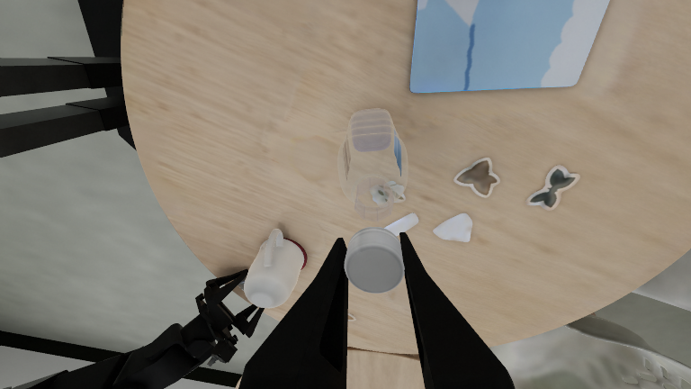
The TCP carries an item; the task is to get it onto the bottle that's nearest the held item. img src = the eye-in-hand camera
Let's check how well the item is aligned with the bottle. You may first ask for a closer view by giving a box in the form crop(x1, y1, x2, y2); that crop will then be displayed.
crop(290, 160, 450, 320)
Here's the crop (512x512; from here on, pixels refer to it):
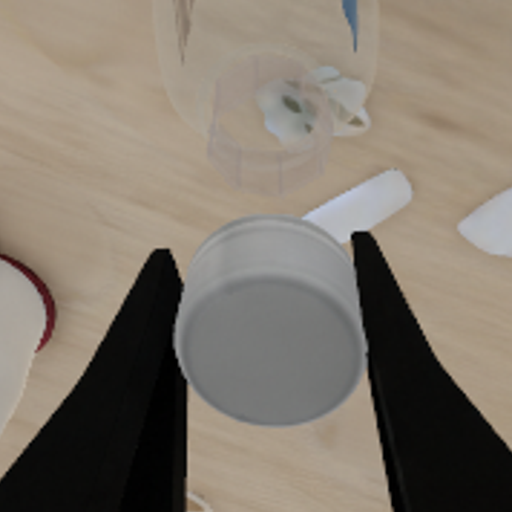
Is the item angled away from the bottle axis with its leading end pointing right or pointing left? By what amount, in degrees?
2° right
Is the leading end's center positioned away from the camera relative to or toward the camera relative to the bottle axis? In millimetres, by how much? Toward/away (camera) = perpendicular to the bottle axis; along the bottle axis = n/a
15.3 mm away
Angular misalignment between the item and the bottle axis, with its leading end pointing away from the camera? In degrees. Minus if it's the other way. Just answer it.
8
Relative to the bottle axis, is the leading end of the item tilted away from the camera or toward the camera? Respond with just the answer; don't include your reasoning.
Away
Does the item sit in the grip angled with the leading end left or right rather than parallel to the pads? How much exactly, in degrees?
0°
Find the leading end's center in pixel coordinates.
[271, 282]
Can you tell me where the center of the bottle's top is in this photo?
[269, 145]
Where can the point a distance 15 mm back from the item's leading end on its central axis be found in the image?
[270, 331]
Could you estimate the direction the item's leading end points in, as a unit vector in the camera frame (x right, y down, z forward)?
[0.13, -0.35, 0.93]
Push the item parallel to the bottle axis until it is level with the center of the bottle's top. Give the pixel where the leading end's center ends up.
[269, 206]
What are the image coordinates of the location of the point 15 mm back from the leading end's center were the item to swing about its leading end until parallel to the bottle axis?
[273, 341]
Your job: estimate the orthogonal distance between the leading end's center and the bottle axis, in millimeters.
15.3
